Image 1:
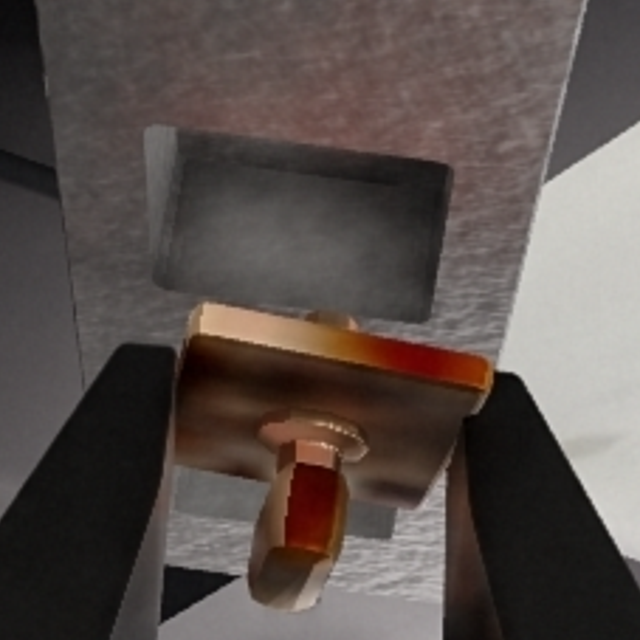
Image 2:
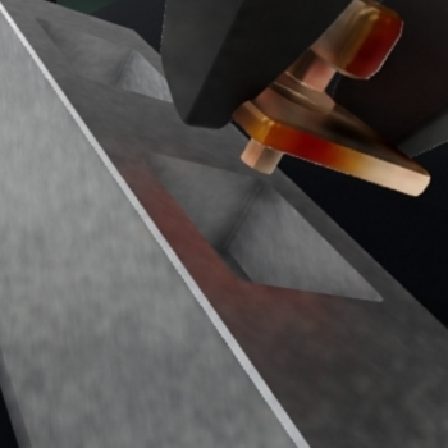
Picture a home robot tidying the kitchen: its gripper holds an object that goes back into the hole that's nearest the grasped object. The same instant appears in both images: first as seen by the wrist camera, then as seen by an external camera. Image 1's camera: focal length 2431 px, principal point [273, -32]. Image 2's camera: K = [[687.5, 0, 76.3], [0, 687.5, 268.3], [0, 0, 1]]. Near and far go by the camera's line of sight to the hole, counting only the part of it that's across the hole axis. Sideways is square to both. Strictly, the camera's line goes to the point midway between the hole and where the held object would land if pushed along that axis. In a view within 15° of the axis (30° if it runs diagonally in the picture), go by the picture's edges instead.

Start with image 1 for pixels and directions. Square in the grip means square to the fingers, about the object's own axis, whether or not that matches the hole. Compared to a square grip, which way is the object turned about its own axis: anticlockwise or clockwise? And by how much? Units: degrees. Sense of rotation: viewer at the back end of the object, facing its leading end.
6 deg clockwise
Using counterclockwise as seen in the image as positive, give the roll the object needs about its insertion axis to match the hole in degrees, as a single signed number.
7
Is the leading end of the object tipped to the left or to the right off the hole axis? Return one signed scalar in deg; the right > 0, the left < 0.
1
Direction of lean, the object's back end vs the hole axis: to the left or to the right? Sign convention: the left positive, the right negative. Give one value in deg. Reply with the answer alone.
1
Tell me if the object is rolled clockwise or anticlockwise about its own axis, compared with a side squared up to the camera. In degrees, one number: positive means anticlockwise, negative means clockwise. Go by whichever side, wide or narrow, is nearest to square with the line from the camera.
-5
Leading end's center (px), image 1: [330, 322]
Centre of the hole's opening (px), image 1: [294, 230]
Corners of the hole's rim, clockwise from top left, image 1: [143, 122], [456, 163], [428, 326], [152, 288]
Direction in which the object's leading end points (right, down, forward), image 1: [0.15, -0.84, 0.53]
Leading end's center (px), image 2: [256, 164]
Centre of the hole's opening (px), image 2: [254, 221]
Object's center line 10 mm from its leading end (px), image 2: [306, 79]
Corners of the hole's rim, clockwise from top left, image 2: [135, 148], [265, 180], [388, 303], [237, 280]
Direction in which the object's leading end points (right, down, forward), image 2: [-0.38, 0.79, 0.48]
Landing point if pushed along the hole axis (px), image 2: [228, 213]
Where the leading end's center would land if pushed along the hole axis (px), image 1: [341, 240]
